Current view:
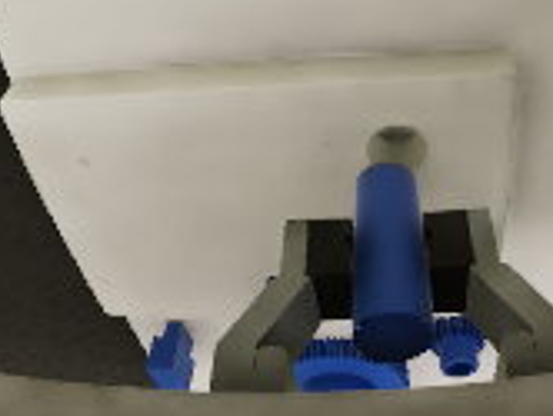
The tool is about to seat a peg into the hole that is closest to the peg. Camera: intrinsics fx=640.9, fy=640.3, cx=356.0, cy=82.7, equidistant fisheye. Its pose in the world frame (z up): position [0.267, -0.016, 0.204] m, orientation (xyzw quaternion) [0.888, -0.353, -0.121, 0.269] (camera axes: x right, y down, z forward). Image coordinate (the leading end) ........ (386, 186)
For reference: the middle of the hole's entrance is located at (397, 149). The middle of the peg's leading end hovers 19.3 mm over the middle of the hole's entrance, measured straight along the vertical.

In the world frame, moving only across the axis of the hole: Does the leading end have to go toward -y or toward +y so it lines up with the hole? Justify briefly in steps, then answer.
Move to the right ≈ 3.1 mm, along [0.76, -0.65, 0.00]
Move further from the camera ≈ 4.4 mm, along [-0.65, -0.76, 0.00]
y: 3.1 × -0.65 + 4.4 × -0.76 = -5.4 mm
Final answer: -y
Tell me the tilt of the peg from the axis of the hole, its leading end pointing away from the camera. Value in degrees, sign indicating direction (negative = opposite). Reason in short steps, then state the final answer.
If it were straight, the peg would be seen about 44° from end-on
It's seen about 38° from end-on
Its tail end leans 44 - 38 = 6° nearer to the camera, so its leading end points further from the camera
Final answer: 6
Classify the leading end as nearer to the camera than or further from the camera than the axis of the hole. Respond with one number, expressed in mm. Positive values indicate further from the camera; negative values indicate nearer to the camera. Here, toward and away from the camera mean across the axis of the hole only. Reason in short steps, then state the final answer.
Leading end at (386, 186), hole at (397, 149)
Gap along the axis ≈ 19.3 mm
Pushed straight in, it lands at (385, 138)
Its miss has a component of 12.2 px nearer to the camera
Scale that way ≈ 2.78 px/mm
Offset = 12.2 / 2.78 = 4.4 mm
Final answer: -4.4
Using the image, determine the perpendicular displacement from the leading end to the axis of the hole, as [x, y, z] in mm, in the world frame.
[-0.5, -5.4, 0.0]
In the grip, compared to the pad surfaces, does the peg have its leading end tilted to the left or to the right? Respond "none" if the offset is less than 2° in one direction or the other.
none
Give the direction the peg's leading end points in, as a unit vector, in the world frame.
[-0.08, -0.06, -0.99]
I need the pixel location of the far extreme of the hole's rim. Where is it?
(397, 172)
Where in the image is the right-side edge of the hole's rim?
(427, 148)
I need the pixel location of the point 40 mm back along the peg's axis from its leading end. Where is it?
(392, 306)
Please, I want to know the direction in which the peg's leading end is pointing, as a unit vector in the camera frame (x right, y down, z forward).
[0.01, -0.47, 0.88]
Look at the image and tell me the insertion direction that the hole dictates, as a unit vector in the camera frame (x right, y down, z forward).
[0.02, -0.56, 0.83]
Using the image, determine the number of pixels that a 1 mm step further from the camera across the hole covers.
2.7
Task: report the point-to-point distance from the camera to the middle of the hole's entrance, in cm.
17.8 cm
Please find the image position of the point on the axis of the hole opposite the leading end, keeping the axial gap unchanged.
(399, 198)
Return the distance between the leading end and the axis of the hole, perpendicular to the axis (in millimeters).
5.4 mm
